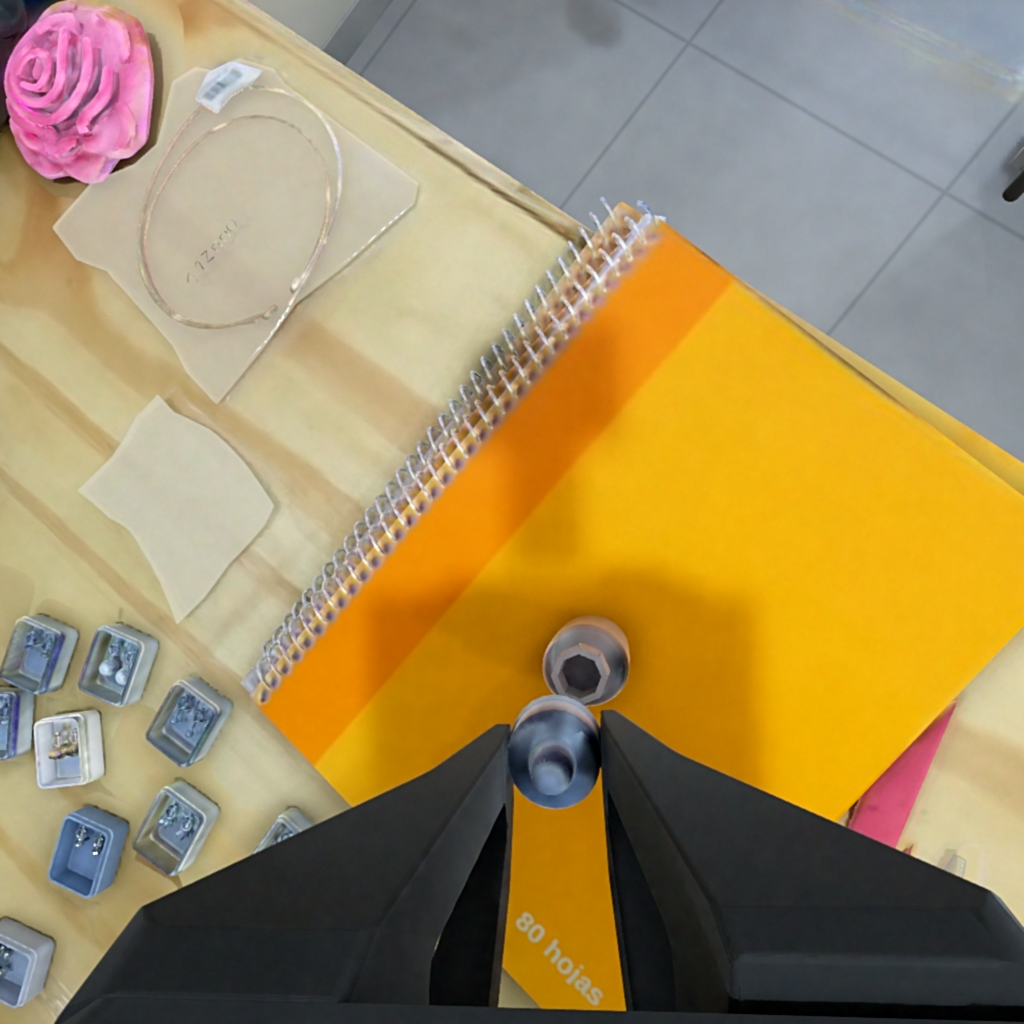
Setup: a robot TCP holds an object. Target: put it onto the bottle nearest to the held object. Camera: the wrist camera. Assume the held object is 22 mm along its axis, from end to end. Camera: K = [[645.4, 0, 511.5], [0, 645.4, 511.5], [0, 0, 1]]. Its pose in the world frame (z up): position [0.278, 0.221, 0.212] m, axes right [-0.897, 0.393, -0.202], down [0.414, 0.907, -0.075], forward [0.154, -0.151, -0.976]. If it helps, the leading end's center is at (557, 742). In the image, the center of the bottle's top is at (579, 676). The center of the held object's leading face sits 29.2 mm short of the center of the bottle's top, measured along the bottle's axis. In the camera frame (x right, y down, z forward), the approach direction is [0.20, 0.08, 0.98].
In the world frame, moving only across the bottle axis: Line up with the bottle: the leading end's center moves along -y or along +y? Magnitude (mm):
-y, 6 mm
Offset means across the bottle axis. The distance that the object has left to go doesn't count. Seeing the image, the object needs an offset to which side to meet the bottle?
The right
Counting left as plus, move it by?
-1 mm
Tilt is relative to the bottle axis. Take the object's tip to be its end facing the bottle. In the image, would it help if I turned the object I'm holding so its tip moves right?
Yes
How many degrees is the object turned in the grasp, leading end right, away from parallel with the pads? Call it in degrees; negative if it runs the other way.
1
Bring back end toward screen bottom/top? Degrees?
Toward screen bottom, 3°
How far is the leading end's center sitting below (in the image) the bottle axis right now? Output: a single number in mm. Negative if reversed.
7
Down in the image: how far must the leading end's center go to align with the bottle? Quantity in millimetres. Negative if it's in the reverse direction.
-7
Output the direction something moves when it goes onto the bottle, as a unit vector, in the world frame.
[0.00, 0.00, -1.00]
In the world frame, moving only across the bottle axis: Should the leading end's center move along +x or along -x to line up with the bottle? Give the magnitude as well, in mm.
-x, 4 mm
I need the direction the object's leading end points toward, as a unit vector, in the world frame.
[0.11, 0.01, -0.99]
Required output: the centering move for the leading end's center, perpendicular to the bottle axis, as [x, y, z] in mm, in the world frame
[-3.8, -5.9, 0.0]
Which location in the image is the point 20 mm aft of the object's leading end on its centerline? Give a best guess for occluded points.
(552, 771)
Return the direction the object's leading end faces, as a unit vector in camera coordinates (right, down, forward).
[0.10, 0.13, 0.99]
